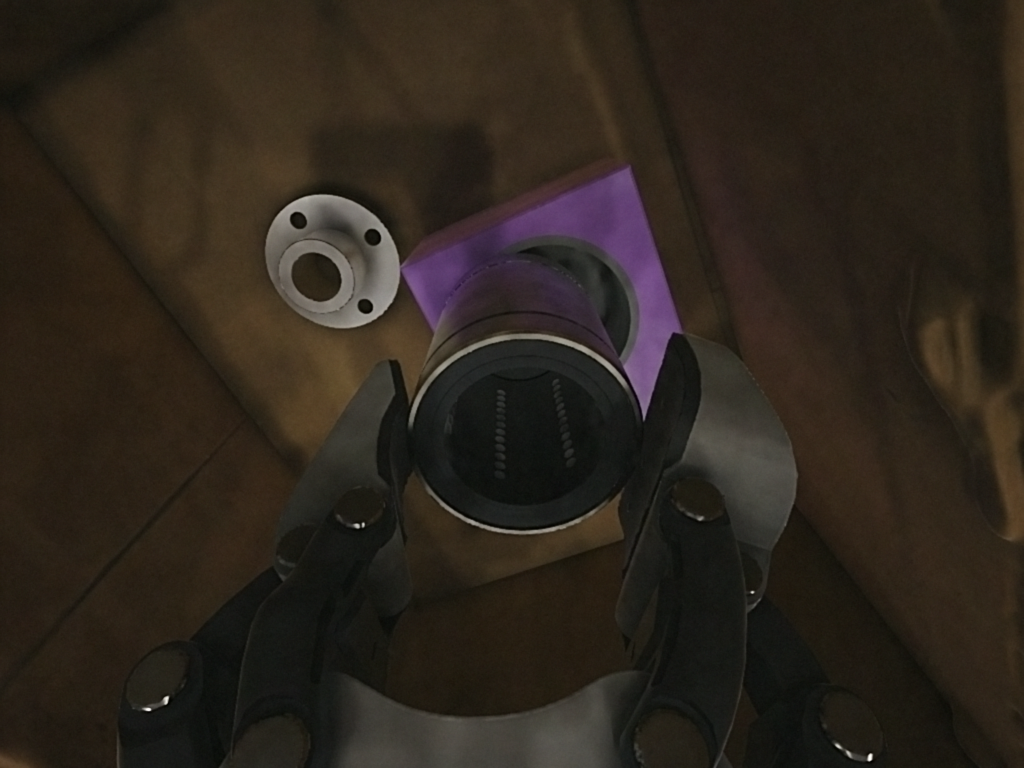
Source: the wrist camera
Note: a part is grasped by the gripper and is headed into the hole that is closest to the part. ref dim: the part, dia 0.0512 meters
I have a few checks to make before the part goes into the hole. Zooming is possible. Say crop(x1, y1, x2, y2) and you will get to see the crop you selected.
crop(270, 170, 690, 590)
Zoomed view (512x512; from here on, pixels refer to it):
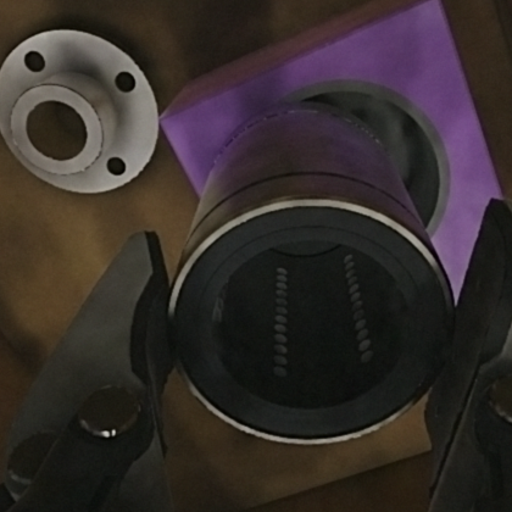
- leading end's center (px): (302, 195)
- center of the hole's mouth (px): (341, 190)
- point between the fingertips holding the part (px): (314, 249)
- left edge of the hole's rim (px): (245, 199)
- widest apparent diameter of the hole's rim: 196 px
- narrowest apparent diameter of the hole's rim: 184 px
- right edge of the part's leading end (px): (396, 185)
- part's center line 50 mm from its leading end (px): (307, 280)
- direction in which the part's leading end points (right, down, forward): [-0.01, -0.44, 0.90]
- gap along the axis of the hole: 2 mm
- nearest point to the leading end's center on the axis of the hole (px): (342, 192)
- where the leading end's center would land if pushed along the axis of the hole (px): (302, 192)

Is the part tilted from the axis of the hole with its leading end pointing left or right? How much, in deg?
left, 1°

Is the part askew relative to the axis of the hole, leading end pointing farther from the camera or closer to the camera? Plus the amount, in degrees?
0°

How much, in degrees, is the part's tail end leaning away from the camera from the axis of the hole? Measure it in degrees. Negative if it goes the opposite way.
0
